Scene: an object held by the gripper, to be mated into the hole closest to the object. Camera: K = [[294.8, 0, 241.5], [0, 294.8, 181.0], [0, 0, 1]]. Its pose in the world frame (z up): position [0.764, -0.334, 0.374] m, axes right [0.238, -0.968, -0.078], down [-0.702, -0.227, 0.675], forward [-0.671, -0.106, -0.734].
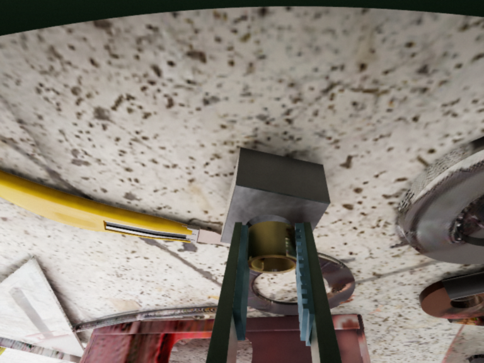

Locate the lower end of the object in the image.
(272, 232)

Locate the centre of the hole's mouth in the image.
(269, 230)

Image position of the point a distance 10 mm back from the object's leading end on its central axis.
(272, 251)

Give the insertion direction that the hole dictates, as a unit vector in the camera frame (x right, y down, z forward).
[0.08, -0.67, 0.73]

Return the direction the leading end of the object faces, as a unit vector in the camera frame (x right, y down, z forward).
[0.05, -0.81, 0.58]

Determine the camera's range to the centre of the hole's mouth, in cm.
16.9 cm

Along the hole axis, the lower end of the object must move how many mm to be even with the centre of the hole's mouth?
9 mm

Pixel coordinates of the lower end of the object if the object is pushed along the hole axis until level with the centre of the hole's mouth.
(272, 219)

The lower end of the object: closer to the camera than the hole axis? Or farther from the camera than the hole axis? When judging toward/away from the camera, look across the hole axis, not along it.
Closer

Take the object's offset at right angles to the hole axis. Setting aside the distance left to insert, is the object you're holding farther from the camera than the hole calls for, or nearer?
Nearer

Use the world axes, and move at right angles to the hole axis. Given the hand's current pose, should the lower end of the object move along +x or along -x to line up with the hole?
-x

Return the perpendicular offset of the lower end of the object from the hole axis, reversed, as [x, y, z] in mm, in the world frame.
[-9.4, -1.2, 0.0]

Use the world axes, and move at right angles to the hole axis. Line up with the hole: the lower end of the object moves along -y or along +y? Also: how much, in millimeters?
1 mm -y

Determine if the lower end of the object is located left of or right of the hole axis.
Right

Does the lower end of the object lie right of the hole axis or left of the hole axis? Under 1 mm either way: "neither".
Right

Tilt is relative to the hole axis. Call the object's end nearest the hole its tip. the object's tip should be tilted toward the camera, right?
no

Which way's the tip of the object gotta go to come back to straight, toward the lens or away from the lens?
Away
